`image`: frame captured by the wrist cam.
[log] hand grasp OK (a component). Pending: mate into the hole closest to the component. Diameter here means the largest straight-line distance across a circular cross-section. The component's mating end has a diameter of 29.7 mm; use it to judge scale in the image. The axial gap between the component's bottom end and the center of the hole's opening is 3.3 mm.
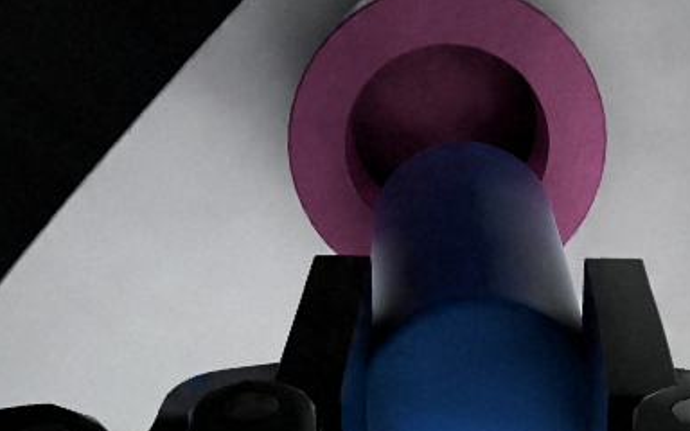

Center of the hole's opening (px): (446, 145)
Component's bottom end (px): (462, 224)
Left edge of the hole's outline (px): (344, 145)
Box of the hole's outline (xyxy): [344, 44, 548, 243]
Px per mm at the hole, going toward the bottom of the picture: 6.0
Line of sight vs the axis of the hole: 10 degrees
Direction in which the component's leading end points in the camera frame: [0.03, -0.41, 0.91]
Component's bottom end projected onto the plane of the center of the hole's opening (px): (462, 219)
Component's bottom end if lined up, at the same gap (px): (447, 149)

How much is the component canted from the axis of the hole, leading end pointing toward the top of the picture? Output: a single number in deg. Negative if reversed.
8

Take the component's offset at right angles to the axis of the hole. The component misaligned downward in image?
Yes

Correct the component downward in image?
No
